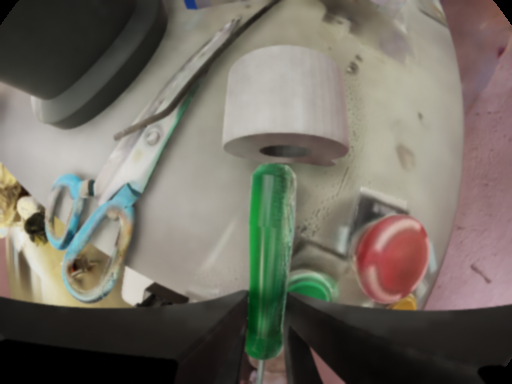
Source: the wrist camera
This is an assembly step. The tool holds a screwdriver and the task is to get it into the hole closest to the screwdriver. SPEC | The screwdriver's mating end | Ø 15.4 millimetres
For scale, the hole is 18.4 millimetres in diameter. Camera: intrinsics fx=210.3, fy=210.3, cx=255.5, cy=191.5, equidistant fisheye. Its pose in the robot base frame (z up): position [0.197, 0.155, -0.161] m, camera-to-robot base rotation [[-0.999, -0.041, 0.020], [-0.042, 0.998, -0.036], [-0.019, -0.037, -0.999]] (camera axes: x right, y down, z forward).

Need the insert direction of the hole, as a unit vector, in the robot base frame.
[0.00, -1.00, 0.00]
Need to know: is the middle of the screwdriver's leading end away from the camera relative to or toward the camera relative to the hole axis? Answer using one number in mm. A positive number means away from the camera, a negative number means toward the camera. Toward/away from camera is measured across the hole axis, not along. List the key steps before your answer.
Leading end at [274, 164], hole at [285, 152]
Gap along the axis ≈ 4.6 mm
Pushed straight in, it lands at [274, 151]
Its miss has a component of 0.7 px toward the camera
Scale that way ≈ 0.67 px/mm
Offset = 0.7 / 0.67 = 1.0 mm
Answer: -1.0
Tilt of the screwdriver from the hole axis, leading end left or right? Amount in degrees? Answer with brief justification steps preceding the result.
Leading end at [274, 164]
50 mm back along its center line: [266, 304]
If it were straight, that would be at [267, 304]
The difference has a component of 0.8 px left
At about 2.76 px/mm, that's 0.8 / 2.76 = 0.3 mm
Its back end leans asin(0.3 / 50) = 0° that way
Answer: 0°
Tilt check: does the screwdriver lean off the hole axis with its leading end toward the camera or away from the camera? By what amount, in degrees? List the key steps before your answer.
If it were straight, the screwdriver would be seen about 80° from end-on
It's seen about 80° from end-on
Its back end leans 80 - 80 = 0°
Answer: 0°
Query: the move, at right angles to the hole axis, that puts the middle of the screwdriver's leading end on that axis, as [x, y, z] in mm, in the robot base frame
[-3.9, 0.0, -0.7]
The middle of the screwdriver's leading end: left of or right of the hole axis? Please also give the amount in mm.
Left, 3.8 mm
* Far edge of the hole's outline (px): [285, 157]
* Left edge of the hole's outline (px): [259, 151]
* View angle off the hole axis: 77°
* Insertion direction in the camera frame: [0.04, -1.00, 0.04]
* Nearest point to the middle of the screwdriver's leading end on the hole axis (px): [285, 165]
